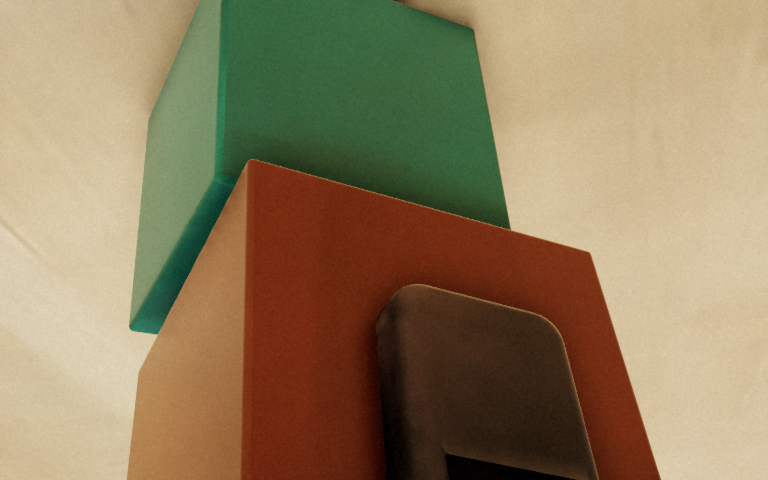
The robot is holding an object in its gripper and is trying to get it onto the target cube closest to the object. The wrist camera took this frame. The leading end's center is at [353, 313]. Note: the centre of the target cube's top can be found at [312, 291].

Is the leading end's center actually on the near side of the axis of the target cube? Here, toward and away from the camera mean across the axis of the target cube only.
Yes

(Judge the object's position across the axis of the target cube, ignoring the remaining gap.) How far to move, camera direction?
2 mm away from the camera.

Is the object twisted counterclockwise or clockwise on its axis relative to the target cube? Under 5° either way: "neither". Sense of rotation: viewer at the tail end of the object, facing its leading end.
neither

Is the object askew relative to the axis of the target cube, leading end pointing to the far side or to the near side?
Far side

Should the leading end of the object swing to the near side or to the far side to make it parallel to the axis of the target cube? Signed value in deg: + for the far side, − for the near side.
-7.4

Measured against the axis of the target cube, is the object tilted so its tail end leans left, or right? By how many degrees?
Right, 1.0°

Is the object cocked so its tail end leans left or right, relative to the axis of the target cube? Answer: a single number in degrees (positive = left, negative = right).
-1.0

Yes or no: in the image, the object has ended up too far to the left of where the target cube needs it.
No

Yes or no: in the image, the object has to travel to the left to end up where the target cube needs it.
Yes

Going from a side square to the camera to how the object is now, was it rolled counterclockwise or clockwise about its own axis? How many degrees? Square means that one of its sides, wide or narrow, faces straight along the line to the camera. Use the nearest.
Clockwise, 27.8°
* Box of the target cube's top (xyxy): [126, 176, 518, 368]
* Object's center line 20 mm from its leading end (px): [363, 437]
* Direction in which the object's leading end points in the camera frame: [-0.09, -0.77, 0.64]
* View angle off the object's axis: 55.1°
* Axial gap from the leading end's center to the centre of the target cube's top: 0.005 m
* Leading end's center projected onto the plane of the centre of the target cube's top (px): [351, 283]
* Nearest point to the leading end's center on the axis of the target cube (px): [313, 321]
